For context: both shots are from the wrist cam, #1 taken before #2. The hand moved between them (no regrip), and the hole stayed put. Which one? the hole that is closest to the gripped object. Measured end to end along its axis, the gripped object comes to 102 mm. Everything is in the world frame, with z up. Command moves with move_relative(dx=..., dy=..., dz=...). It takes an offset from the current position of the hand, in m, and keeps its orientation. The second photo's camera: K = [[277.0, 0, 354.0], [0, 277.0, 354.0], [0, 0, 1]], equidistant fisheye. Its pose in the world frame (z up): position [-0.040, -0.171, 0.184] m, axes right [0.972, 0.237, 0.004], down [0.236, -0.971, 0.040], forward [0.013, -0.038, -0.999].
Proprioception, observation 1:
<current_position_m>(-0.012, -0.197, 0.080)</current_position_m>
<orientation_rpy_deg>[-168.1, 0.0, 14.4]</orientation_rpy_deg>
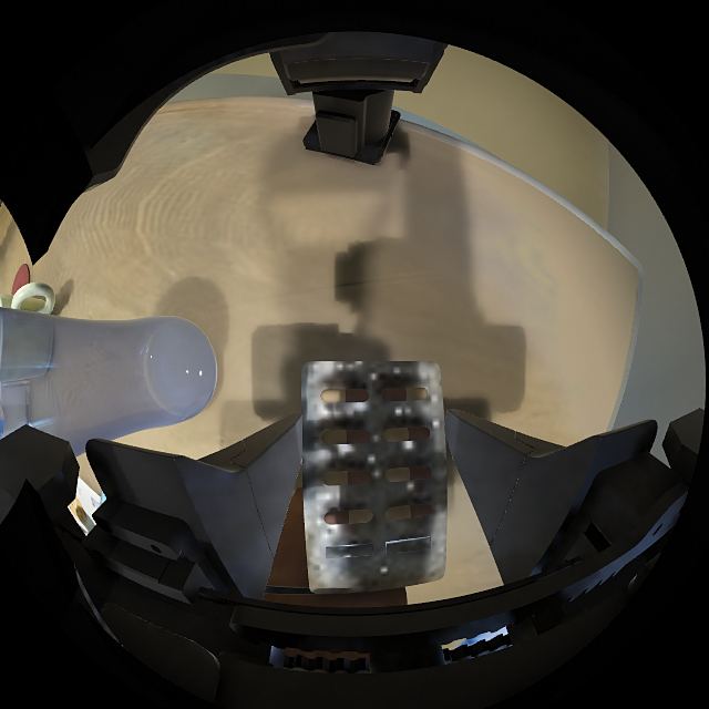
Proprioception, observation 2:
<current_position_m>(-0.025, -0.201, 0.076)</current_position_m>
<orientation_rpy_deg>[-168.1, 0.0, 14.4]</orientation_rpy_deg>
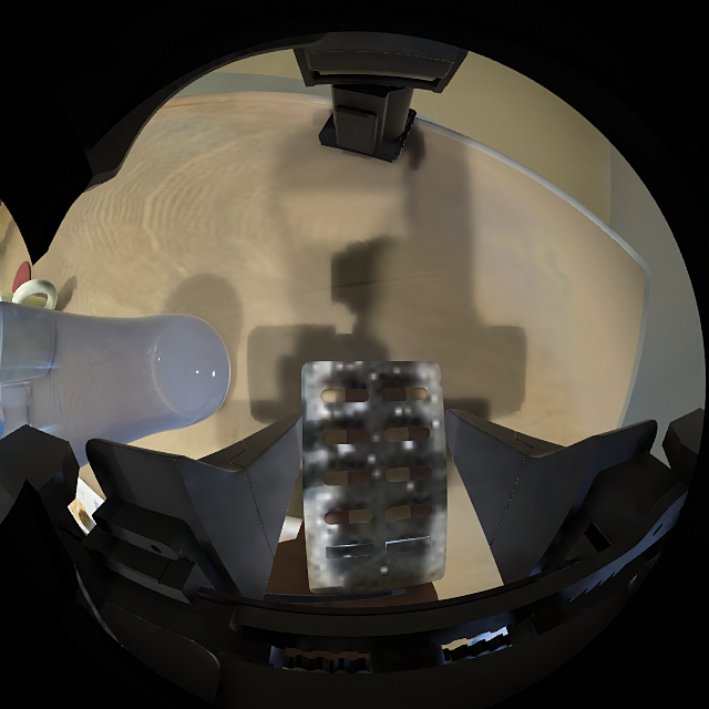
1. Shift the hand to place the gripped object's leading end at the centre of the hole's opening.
move_relative(dx=-0.023, dy=-0.009, dz=0.004)

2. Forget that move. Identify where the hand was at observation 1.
(-0.012, -0.197, 0.080)
